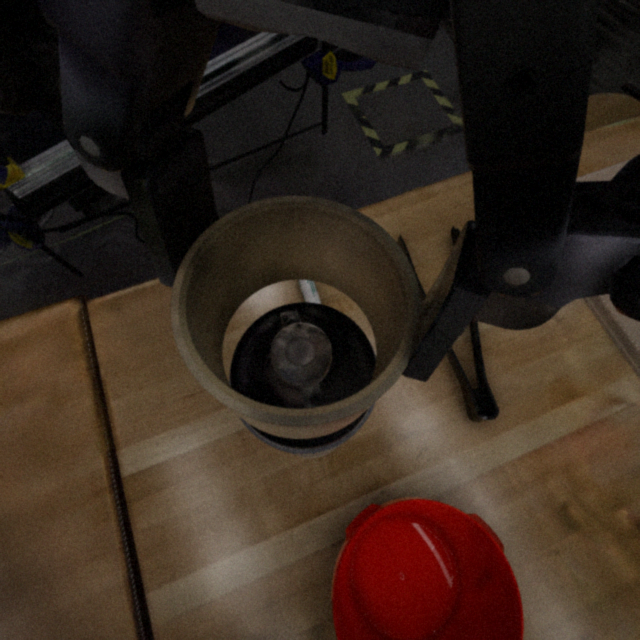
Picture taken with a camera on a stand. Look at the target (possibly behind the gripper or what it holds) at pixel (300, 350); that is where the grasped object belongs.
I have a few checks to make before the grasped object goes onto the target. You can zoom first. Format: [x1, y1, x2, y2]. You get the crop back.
[190, 200, 460, 470]
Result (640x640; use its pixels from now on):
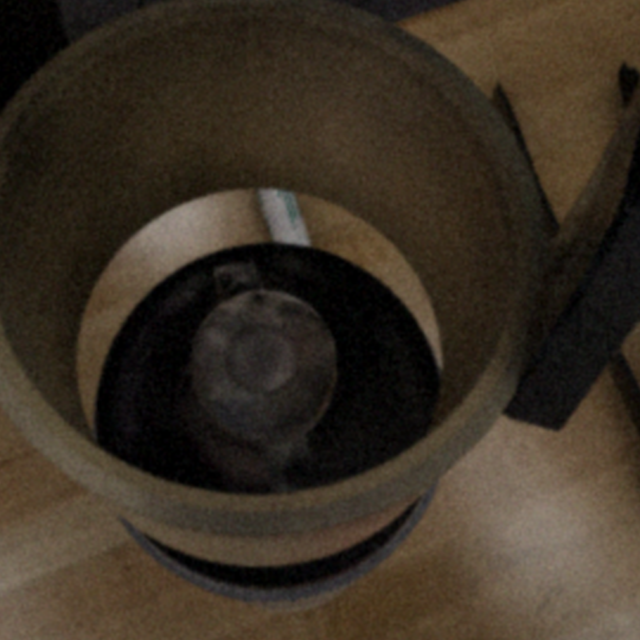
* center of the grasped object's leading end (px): [261, 351]
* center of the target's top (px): [262, 356]
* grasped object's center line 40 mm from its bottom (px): [259, 250]
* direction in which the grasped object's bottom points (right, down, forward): [-0.04, 0.36, 0.93]
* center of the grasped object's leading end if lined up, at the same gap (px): [261, 347]
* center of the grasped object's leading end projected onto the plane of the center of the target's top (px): [262, 360]
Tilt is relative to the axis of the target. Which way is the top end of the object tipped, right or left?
It's tipped right.
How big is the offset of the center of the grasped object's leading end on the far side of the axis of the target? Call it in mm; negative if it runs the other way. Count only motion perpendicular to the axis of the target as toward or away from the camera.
-0.6
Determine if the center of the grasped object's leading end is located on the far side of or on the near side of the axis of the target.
near side
